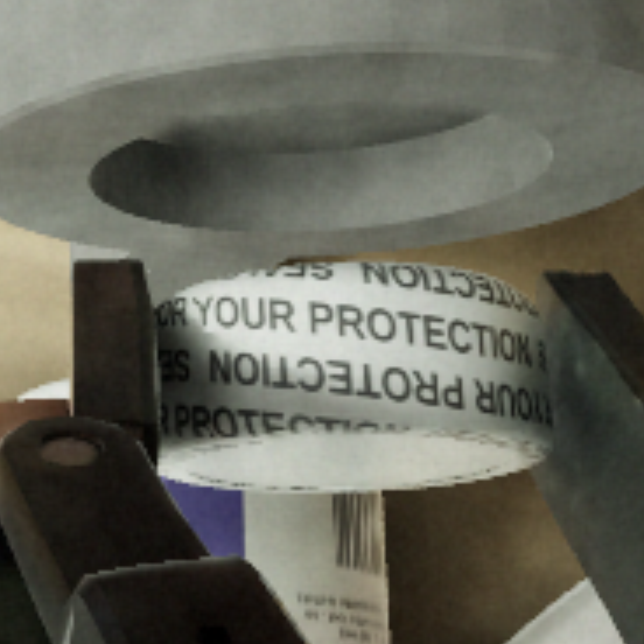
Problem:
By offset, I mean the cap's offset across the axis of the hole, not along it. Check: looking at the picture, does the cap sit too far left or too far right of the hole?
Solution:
Too far right

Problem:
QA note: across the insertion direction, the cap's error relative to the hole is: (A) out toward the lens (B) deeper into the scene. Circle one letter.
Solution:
B

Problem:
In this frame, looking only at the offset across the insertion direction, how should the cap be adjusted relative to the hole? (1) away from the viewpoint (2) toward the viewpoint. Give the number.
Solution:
2

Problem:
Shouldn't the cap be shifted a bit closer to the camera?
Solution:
Yes

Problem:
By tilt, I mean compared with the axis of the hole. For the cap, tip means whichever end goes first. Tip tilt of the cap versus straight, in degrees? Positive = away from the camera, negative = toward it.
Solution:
+2.9°

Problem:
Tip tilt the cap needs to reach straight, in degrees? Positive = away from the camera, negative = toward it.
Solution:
-2.9°
